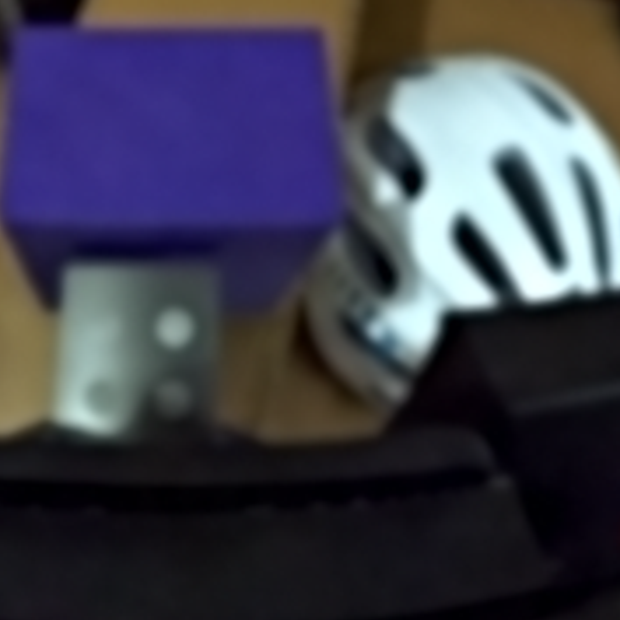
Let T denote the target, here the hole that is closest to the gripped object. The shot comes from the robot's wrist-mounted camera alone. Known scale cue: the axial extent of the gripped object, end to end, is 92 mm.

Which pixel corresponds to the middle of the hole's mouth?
(145, 247)

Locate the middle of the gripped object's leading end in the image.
(141, 268)

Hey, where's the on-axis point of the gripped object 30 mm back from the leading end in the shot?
(136, 406)

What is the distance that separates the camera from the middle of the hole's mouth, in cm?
17.6 cm

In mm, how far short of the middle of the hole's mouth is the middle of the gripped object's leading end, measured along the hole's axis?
5.8 mm

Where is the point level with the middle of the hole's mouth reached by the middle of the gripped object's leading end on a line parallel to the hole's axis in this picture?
(142, 242)

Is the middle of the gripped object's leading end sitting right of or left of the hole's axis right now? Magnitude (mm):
left, 0.8 mm

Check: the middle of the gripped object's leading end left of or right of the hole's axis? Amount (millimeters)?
left, 0.8 mm

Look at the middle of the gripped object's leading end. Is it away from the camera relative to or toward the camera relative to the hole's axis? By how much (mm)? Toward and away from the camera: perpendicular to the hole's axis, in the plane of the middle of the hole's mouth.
Hard to tell from this view: somewhere between 14.0 mm toward and 2.0 mm toward. I'd look again from closer, or from another side.
